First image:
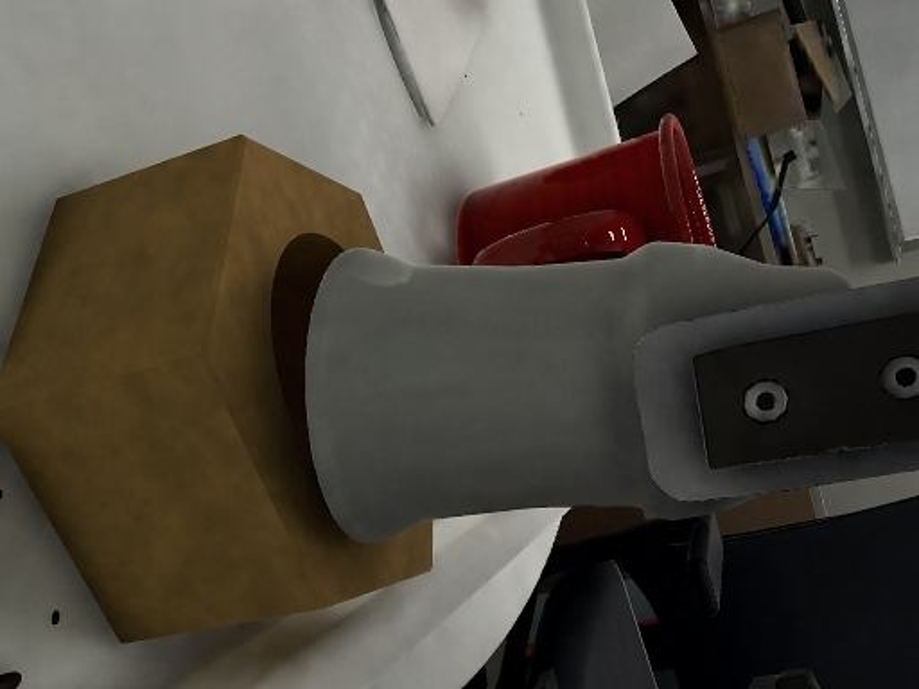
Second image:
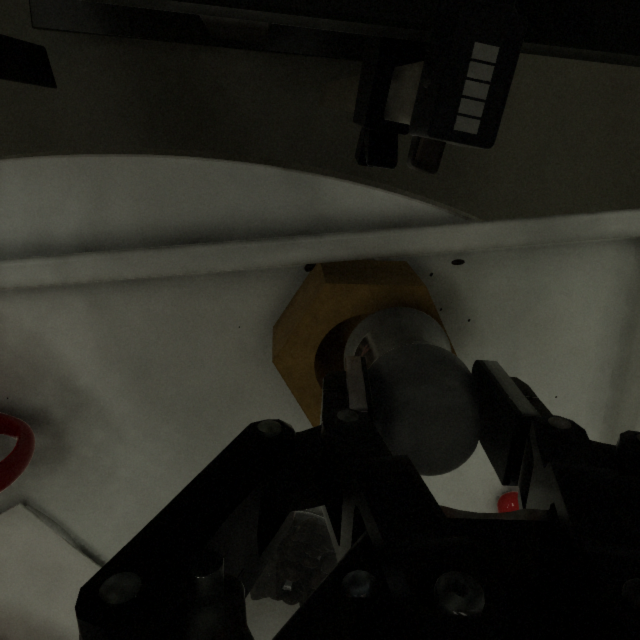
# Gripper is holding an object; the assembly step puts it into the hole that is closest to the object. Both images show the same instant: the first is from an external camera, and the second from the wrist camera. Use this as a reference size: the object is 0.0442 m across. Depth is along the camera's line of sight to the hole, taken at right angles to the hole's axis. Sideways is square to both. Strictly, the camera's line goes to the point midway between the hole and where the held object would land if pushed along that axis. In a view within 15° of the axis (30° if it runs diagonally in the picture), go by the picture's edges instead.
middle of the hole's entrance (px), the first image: (347, 369)
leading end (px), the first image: (360, 394)
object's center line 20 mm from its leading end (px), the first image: (489, 388)
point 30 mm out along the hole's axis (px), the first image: (518, 325)
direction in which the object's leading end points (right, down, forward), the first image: [-0.97, 0.06, 0.25]
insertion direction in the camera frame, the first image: [-0.92, 0.23, 0.31]
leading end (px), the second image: (396, 358)
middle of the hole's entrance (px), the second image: (368, 363)
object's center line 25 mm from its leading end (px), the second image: (406, 379)
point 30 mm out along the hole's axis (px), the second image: (381, 401)
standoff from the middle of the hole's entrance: 6.3 mm
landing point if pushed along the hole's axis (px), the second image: (393, 351)
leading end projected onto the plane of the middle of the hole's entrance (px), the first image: (324, 403)

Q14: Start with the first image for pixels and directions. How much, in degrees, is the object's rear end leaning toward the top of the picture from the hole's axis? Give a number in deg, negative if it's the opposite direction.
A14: -10

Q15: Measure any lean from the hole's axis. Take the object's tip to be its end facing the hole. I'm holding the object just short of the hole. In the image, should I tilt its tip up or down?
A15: Down

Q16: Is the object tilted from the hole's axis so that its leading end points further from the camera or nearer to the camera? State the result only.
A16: nearer

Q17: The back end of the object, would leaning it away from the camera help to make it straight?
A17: No

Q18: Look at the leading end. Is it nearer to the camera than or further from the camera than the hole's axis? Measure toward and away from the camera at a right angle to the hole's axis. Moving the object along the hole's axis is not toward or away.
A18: nearer

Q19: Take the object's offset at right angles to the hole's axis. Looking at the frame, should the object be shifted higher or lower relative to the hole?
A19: Higher

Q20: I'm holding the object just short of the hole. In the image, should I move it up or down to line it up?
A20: up

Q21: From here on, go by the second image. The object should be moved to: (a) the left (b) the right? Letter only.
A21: a

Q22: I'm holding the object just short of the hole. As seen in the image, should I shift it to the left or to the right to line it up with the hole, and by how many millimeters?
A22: To the left, 11.9 mm

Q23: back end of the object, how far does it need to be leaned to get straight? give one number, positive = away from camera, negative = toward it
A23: +11°

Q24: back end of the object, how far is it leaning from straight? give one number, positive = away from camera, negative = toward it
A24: -11°
